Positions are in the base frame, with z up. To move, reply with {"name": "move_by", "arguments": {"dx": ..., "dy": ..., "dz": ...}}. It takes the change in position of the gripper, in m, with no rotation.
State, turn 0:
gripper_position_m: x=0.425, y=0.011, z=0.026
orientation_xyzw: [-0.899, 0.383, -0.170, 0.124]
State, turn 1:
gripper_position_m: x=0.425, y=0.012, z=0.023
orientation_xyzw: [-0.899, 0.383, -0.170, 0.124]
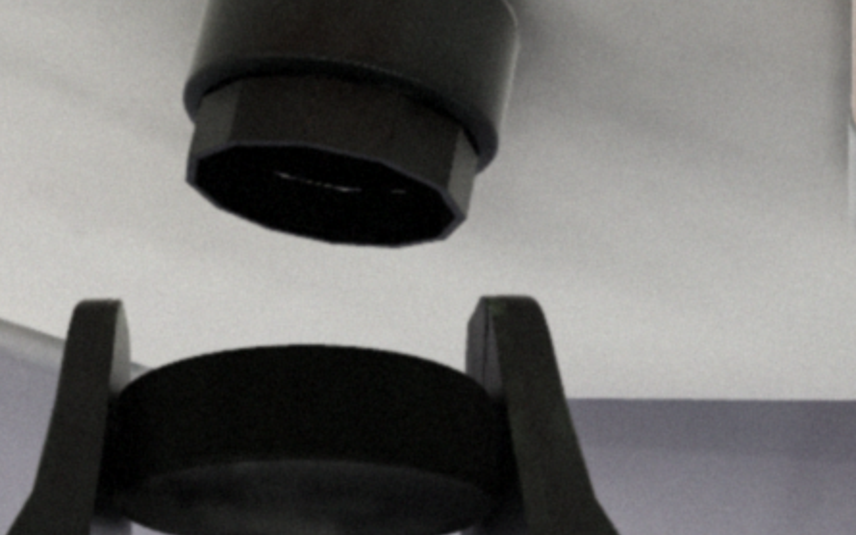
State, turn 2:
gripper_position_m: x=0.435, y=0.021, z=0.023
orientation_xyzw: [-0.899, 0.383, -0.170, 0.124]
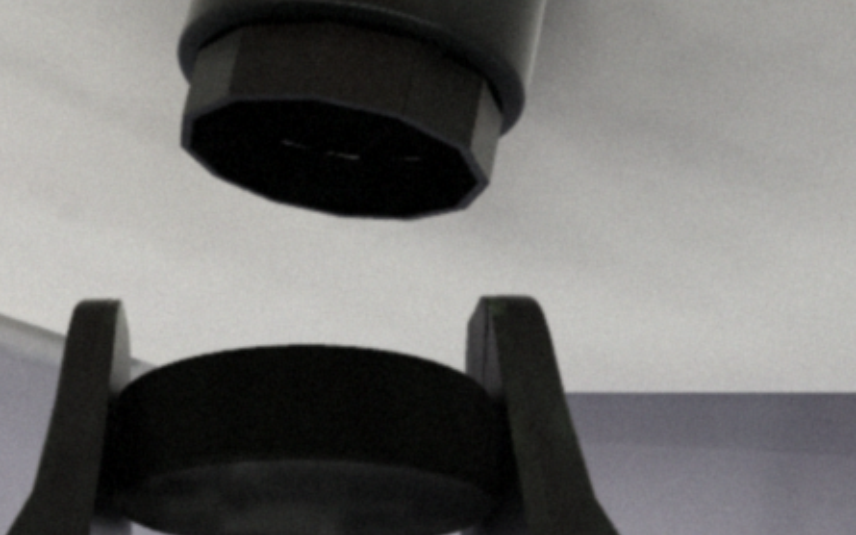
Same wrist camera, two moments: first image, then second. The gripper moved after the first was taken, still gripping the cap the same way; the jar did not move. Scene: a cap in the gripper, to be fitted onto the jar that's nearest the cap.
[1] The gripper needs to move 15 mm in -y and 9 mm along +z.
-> {"name": "move_by", "arguments": {"dx": 0.000, "dy": -0.015, "dz": 0.009}}

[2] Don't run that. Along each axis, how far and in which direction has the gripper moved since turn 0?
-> x=0.010, y=0.010, z=-0.003

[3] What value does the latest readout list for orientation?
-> [-0.899, 0.383, -0.170, 0.124]
